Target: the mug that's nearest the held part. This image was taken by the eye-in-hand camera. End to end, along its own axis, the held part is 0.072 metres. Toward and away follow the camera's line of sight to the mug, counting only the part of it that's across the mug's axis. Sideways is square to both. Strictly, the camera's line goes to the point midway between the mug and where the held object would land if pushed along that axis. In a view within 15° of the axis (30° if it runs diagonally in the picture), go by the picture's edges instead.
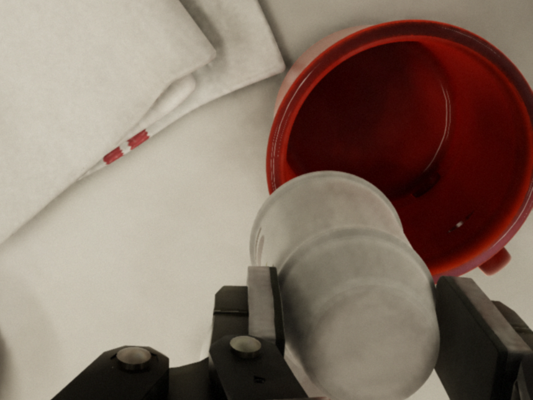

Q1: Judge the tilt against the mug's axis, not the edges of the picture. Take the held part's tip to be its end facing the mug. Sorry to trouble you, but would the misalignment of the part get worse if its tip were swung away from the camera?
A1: Yes

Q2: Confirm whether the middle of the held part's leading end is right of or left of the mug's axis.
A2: Left

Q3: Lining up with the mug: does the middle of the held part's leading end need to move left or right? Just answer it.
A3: Right

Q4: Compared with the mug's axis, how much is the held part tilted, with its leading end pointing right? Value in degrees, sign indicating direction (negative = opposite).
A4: -2

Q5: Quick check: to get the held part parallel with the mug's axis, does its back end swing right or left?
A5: Left

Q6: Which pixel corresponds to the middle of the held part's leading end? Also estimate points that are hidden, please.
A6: [325, 245]

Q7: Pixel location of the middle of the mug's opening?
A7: [404, 162]

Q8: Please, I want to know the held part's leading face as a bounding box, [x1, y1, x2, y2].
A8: [249, 170, 402, 316]

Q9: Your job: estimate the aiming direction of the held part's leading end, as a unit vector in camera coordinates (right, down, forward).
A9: [0.02, -0.19, 0.98]

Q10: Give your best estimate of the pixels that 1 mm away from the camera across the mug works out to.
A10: 2.9

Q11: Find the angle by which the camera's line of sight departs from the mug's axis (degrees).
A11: 19 degrees

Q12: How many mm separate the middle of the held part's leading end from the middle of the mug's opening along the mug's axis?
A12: 29 mm

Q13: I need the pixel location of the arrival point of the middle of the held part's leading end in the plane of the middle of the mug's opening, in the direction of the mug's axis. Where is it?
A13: [315, 214]
